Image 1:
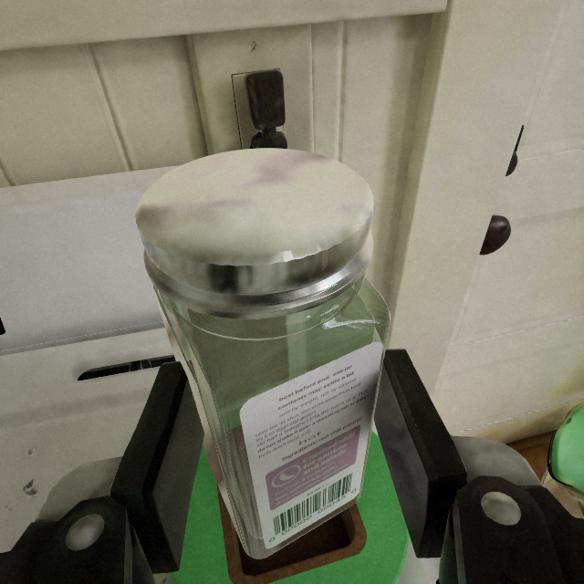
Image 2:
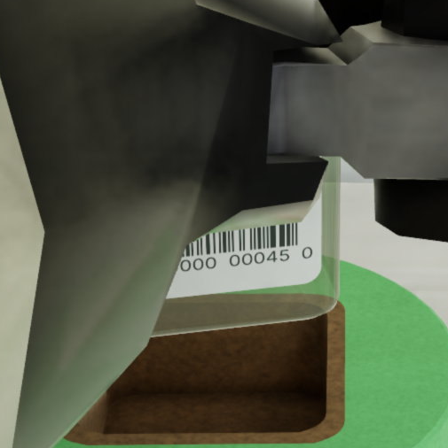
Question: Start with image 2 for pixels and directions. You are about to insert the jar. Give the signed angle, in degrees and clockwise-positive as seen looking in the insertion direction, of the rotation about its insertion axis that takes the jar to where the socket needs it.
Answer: +14°
